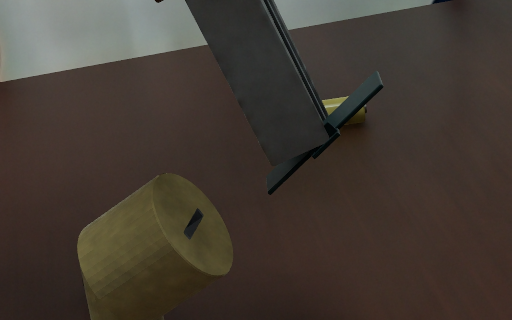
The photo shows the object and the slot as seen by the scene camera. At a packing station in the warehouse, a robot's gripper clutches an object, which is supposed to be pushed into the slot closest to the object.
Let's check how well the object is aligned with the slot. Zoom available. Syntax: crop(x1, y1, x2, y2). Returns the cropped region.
crop(90, 20, 390, 320)
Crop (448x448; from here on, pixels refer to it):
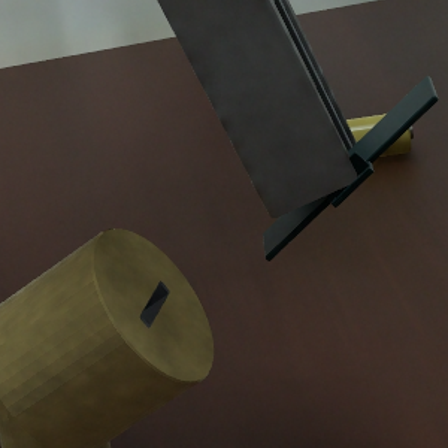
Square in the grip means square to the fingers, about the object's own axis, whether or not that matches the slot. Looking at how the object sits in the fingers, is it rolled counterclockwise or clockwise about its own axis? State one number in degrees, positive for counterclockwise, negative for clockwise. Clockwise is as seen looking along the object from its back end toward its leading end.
8
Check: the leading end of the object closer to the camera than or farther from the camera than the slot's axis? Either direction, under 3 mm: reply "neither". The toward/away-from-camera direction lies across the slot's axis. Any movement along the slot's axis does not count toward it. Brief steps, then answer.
Leading end at [265, 247], slot at [154, 304]
Gap along the axis ≈ 29.1 mm
Pushed straight in, it lands at [172, 311]
Its miss has a component of 10.4 px farther from the camera
Scale that way ≈ 2.01 px/mm
Offset = 10.4 / 2.01 = 5.2 mm
Final answer: Farther
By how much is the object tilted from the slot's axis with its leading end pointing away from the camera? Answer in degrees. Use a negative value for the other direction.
-11
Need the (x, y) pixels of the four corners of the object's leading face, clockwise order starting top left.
[261, 233], [266, 237], [269, 263], [264, 258]
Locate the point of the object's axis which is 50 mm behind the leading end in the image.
[422, 97]
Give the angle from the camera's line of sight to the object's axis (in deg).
76 deg
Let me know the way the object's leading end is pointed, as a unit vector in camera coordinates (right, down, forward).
[-0.70, 0.68, 0.23]
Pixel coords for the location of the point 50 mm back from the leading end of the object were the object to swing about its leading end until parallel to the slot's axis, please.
[436, 132]
